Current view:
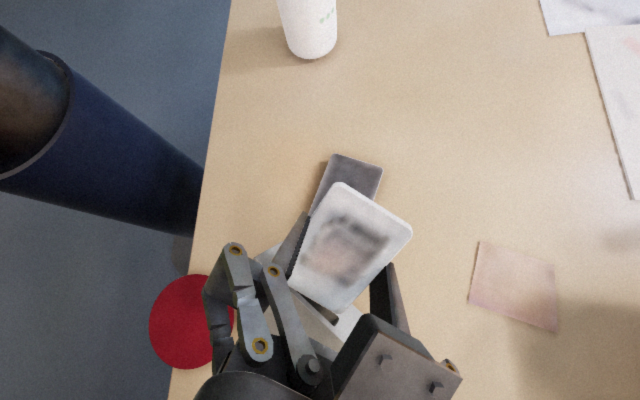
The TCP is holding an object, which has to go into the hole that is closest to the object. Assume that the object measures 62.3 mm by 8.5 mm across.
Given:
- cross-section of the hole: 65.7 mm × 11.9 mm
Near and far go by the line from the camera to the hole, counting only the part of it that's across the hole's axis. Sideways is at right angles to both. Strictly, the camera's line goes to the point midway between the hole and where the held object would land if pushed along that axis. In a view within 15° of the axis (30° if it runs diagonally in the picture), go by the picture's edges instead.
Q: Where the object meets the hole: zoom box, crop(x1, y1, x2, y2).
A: crop(200, 170, 400, 370)
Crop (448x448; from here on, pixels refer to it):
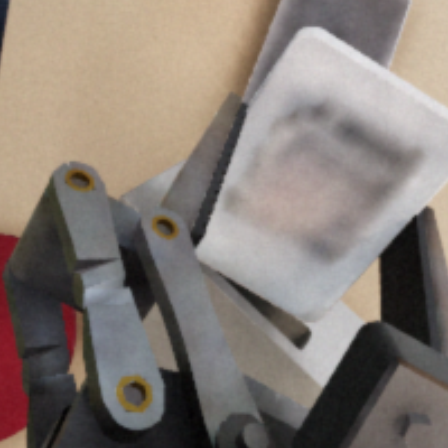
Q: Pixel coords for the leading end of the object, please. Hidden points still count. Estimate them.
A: (240, 276)
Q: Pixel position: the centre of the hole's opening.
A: (240, 278)
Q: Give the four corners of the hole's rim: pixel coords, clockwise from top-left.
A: (167, 225), (185, 212), (314, 333), (301, 352)
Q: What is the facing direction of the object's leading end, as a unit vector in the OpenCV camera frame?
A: [-0.51, 0.76, 0.41]
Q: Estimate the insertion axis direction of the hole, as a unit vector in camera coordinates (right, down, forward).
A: [-0.49, 0.77, 0.42]
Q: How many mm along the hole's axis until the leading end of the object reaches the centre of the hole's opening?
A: 9.2 mm
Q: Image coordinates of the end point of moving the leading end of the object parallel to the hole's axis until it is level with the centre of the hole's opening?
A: (228, 292)
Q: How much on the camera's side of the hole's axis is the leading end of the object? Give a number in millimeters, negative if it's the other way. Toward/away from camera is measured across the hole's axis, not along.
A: 9.6
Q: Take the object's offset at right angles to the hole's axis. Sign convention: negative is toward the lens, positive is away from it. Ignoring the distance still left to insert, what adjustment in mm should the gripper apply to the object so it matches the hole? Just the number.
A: 9.6
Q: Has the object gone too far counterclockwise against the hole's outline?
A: Yes
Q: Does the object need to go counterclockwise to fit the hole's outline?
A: No
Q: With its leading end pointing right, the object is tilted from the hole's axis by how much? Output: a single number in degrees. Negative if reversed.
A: -1
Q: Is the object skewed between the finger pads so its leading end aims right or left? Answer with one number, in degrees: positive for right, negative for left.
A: -1
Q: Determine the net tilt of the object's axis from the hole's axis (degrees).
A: 1
